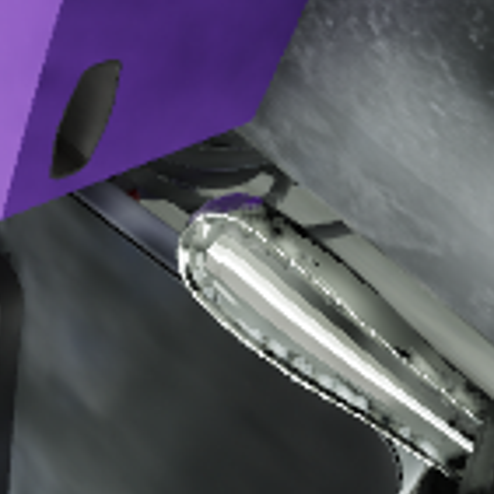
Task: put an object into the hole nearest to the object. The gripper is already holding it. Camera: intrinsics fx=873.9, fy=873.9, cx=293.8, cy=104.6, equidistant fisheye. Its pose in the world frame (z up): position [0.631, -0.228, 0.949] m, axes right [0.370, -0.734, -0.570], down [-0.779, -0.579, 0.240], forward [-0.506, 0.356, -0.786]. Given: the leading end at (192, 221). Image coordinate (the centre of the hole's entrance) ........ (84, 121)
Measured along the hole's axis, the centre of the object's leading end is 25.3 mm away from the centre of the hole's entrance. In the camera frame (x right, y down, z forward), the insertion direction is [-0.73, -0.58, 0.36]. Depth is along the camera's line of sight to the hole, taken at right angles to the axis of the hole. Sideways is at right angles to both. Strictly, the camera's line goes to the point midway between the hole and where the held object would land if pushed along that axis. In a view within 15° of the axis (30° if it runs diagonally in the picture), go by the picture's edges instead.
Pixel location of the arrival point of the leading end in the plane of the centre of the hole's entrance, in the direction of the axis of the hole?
(83, 121)

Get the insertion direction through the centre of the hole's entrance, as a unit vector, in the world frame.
[0.00, 1.00, 0.00]

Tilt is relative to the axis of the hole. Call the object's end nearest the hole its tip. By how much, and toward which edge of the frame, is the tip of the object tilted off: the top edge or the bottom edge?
3° toward the bottom edge

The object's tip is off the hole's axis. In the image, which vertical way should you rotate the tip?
Up

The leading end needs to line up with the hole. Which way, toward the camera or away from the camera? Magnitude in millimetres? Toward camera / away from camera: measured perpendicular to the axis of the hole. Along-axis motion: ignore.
away, 0.4 mm

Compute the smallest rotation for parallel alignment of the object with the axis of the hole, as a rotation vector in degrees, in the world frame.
[-4, 0, 1]

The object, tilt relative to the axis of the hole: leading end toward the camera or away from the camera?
toward

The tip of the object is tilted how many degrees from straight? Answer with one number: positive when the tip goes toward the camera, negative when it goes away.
+3°

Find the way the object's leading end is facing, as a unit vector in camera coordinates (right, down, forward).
[-0.77, -0.57, 0.29]

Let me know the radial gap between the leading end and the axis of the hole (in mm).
0.4 mm
